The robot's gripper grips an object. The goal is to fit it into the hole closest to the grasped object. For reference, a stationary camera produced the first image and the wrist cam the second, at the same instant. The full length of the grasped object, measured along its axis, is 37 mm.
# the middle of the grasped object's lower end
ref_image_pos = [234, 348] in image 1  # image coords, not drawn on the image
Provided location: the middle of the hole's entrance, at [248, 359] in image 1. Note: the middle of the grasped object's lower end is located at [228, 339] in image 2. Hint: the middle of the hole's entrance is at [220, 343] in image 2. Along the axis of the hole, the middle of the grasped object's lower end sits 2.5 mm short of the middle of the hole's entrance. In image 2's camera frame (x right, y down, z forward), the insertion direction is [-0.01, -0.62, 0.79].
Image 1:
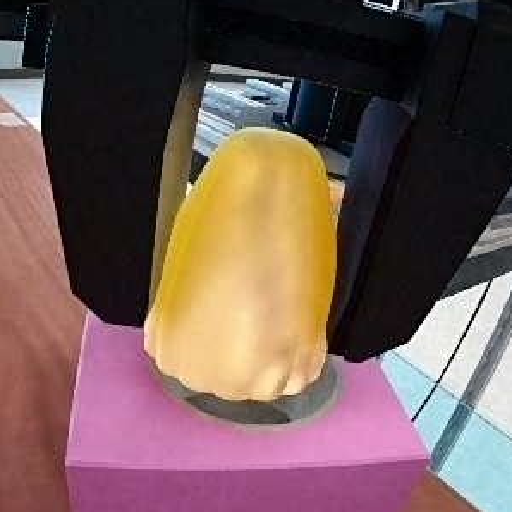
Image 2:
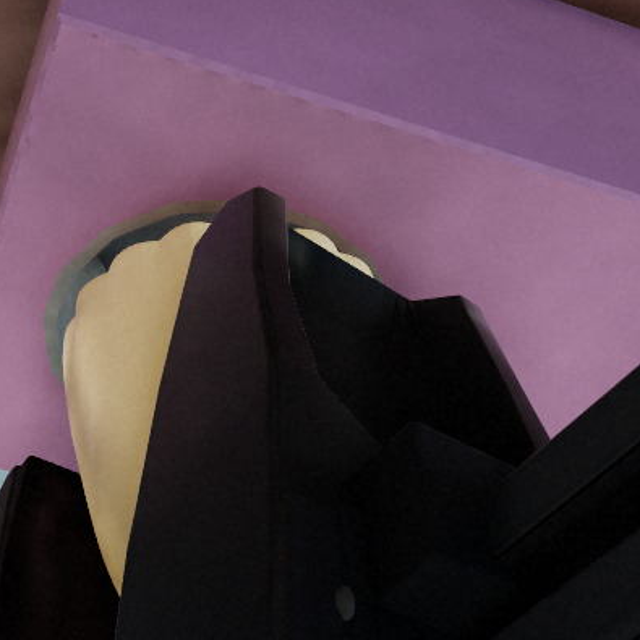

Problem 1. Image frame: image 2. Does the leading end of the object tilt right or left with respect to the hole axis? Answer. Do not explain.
Left
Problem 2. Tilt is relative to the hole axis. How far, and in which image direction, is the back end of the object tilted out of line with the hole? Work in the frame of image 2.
4° to the right
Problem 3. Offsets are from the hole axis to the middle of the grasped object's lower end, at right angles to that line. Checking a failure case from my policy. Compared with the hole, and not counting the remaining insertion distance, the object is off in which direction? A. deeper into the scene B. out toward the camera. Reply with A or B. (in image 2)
B
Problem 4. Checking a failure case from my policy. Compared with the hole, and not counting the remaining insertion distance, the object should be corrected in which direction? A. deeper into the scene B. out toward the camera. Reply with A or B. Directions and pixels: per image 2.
A
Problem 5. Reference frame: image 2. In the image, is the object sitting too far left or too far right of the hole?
Right
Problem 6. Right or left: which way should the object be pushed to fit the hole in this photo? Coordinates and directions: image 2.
It should be pushed to the left.
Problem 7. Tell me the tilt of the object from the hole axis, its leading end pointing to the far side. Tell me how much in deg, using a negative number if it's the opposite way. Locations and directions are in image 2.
-3
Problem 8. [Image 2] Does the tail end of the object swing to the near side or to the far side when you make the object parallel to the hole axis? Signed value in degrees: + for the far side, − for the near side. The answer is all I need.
-3
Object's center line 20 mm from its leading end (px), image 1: [256, 239]
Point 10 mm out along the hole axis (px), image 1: [258, 311]
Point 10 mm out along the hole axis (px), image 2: [221, 416]
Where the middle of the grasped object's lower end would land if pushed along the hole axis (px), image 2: [227, 321]
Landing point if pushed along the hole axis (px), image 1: [232, 359]
